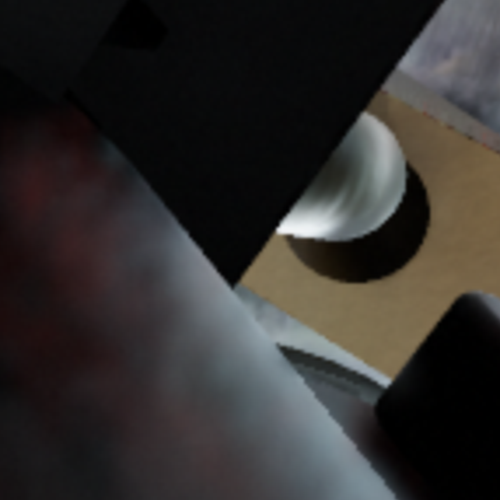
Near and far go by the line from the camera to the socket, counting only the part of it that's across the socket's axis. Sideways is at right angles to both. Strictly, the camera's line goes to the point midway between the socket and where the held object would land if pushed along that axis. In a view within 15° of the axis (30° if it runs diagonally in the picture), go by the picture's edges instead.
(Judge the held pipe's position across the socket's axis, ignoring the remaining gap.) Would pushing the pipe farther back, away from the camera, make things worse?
Yes

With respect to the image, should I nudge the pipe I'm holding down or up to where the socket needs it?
down

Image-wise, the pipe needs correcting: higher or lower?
Lower
